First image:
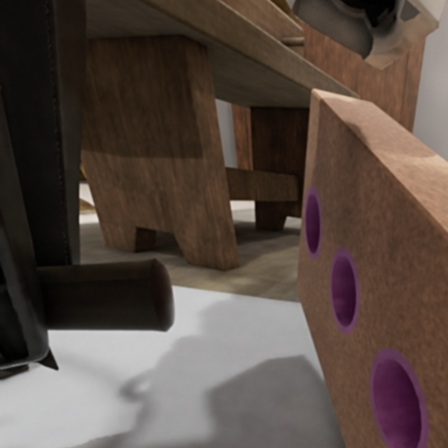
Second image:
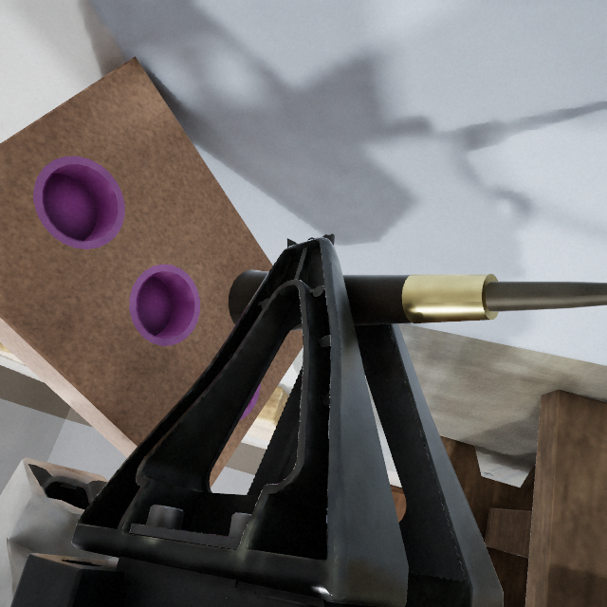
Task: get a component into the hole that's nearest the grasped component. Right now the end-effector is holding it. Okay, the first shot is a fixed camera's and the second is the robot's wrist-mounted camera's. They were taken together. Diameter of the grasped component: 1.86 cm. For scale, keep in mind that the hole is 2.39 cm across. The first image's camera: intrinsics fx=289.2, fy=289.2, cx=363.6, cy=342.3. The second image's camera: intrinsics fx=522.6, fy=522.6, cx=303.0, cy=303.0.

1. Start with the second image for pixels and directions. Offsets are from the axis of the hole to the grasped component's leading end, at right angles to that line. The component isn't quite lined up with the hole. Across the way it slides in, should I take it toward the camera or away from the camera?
away
